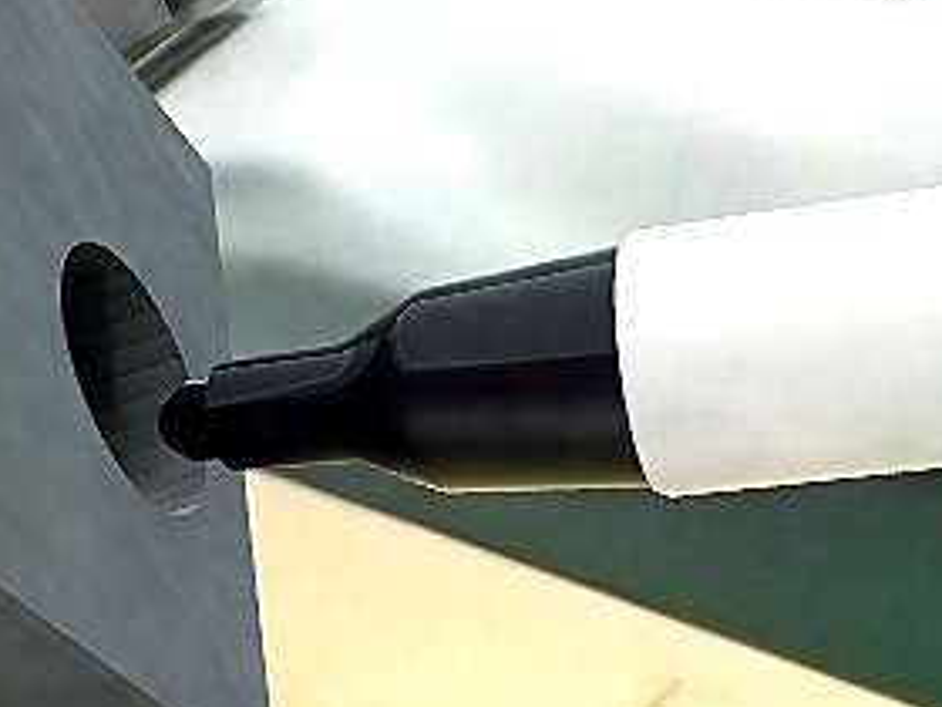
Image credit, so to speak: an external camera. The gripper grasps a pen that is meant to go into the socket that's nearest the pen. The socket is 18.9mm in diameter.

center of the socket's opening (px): [137, 379]
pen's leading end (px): [161, 425]
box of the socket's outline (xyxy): [60, 241, 205, 515]
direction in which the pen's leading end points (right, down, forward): [-0.99, 0.11, 0.13]

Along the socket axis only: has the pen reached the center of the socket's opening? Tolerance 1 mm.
yes
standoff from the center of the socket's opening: 0.9 mm
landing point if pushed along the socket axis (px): [148, 430]
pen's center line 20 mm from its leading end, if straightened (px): [444, 332]

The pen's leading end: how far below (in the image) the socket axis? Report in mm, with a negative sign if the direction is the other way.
3.4

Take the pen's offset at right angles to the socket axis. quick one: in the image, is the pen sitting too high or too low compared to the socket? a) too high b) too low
b

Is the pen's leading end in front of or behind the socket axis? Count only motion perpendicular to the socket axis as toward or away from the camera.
in front

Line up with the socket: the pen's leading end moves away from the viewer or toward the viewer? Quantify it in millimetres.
1.4 mm away

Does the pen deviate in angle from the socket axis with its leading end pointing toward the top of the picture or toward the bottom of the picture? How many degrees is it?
10 degrees up

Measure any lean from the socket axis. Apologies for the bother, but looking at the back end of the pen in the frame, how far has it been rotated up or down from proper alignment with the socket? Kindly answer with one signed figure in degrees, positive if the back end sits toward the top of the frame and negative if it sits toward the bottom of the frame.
-10°

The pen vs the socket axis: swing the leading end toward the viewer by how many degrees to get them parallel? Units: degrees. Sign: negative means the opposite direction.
3

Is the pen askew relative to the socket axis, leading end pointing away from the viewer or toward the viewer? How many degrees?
3 degrees away
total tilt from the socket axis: 11 degrees
